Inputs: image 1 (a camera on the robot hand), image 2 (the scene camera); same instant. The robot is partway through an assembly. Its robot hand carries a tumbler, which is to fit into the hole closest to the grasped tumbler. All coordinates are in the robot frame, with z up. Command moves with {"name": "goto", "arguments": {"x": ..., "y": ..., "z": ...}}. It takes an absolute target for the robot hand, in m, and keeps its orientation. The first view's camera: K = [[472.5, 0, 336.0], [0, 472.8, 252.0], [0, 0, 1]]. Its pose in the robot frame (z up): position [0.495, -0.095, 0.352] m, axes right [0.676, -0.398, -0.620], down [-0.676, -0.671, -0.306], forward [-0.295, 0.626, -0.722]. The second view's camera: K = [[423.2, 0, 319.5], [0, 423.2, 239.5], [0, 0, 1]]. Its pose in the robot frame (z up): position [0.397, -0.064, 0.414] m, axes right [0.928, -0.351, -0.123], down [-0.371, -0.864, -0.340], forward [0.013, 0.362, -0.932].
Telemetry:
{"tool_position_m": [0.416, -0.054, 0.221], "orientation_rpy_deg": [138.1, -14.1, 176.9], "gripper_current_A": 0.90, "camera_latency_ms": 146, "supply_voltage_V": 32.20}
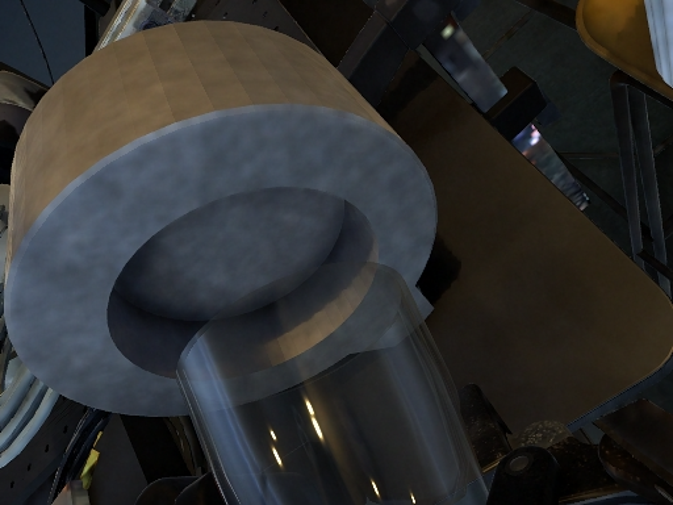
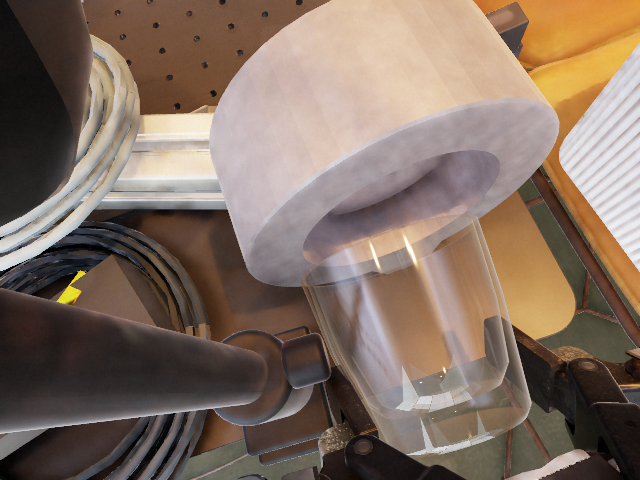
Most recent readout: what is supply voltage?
32.20 V
